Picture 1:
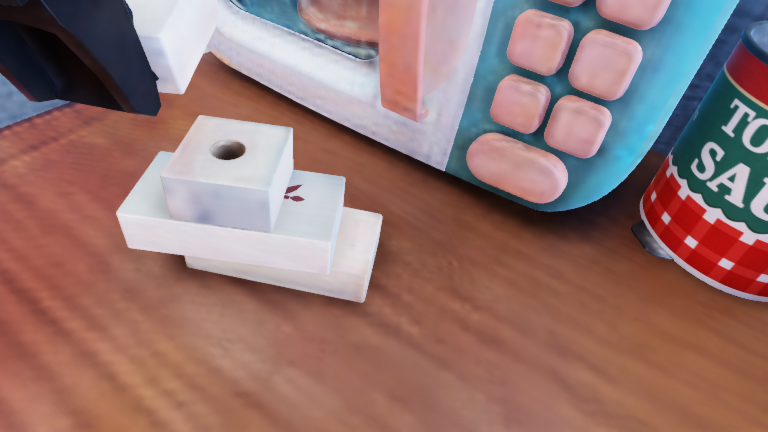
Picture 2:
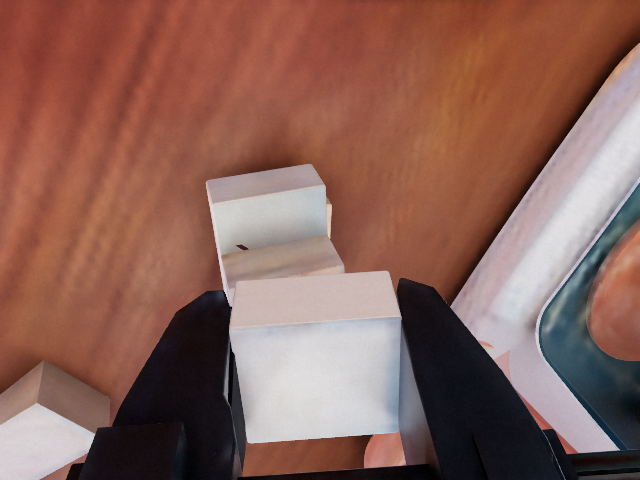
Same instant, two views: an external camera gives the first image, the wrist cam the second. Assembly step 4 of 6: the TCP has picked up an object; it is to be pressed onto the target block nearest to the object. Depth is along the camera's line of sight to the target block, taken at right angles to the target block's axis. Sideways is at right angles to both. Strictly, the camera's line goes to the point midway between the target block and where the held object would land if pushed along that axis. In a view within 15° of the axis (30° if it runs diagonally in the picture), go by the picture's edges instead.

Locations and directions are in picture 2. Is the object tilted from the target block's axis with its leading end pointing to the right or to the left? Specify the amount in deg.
11.8 degrees right

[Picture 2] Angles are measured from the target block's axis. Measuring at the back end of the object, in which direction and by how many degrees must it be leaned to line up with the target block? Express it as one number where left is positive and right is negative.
-11.8°

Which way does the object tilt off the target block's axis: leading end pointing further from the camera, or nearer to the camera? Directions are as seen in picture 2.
further

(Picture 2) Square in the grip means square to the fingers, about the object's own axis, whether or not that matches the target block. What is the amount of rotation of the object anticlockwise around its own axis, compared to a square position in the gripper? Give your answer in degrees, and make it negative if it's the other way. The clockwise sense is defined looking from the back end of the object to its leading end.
0.3

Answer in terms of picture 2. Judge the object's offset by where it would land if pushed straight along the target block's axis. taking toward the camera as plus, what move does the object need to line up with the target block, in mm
-18 mm

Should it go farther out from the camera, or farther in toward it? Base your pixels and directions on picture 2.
Farther out from the camera, 18 mm.
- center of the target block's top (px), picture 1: [231, 149]
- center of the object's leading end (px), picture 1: [144, 47]
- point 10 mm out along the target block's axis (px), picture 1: [228, 118]
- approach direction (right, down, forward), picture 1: [-0.12, 0.72, 0.68]
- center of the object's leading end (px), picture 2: [316, 332]
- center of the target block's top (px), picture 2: [292, 319]
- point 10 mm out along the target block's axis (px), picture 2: [301, 344]
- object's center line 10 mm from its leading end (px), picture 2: [318, 365]
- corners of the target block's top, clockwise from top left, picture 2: [228, 288], [345, 264], [348, 346], [242, 371]
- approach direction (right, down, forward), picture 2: [-0.27, -0.52, 0.81]
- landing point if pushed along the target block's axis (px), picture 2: [287, 262]
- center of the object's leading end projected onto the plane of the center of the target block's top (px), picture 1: [165, 139]

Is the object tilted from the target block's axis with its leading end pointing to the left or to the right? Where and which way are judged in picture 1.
right

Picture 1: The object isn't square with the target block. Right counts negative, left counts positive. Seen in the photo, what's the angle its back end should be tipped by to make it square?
-8.2°
